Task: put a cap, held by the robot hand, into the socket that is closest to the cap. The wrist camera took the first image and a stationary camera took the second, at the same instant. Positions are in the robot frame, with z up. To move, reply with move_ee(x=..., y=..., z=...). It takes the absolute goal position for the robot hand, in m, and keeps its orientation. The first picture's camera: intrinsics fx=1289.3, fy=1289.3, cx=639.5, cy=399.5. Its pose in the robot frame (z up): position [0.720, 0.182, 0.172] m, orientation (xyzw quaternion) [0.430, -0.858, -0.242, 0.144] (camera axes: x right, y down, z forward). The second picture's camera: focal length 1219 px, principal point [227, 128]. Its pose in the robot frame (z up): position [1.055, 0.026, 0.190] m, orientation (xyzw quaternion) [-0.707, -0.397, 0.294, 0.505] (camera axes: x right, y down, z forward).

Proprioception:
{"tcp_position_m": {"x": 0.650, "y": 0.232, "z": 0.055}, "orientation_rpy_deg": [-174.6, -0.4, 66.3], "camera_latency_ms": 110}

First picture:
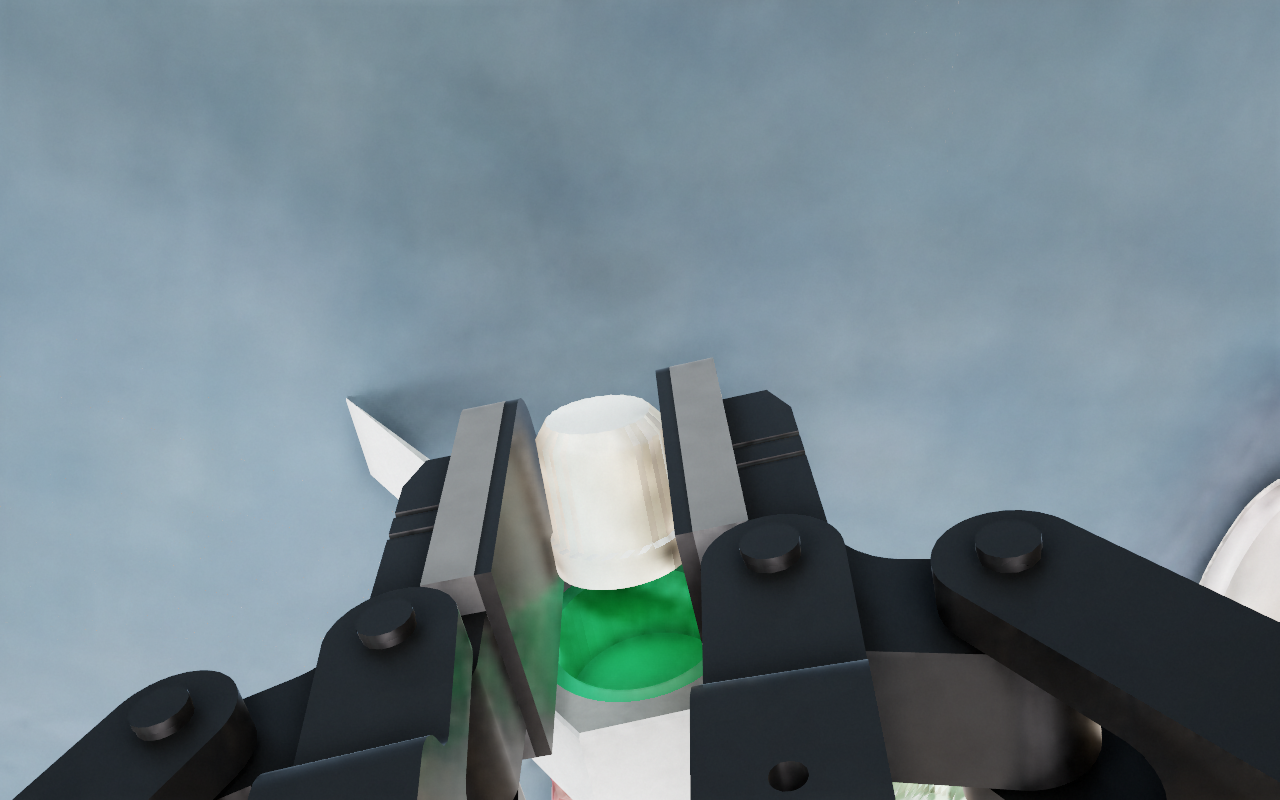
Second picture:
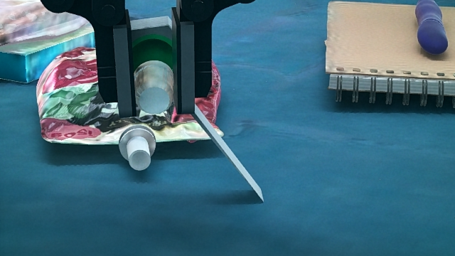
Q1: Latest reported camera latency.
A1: 110 ms
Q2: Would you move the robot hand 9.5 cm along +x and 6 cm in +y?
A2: move_ee(x=0.745, y=0.292, z=0.055)
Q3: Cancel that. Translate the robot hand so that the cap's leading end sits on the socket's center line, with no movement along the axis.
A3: move_ee(x=0.650, y=0.232, z=0.059)
